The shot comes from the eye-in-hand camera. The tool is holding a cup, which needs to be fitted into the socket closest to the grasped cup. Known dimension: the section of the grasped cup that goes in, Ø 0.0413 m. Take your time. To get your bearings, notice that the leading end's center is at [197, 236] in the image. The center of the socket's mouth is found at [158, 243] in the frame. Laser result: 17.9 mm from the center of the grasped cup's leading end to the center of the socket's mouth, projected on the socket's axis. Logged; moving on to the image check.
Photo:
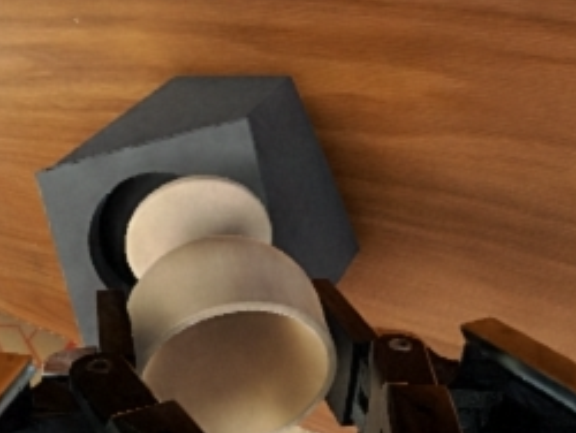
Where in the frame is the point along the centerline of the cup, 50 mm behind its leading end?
[229, 360]

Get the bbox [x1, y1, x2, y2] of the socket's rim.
[88, 171, 230, 311]

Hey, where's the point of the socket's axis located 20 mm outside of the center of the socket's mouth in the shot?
[153, 256]

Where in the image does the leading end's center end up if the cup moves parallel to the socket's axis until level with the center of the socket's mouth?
[199, 226]

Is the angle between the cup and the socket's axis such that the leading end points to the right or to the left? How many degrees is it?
left, 11°

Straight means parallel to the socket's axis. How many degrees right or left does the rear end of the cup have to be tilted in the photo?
11° left.

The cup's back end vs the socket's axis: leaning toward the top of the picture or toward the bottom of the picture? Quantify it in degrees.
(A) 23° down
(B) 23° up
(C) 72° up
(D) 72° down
A

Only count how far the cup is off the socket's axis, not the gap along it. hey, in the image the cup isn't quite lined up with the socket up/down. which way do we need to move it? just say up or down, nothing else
down

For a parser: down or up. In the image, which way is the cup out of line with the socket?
up
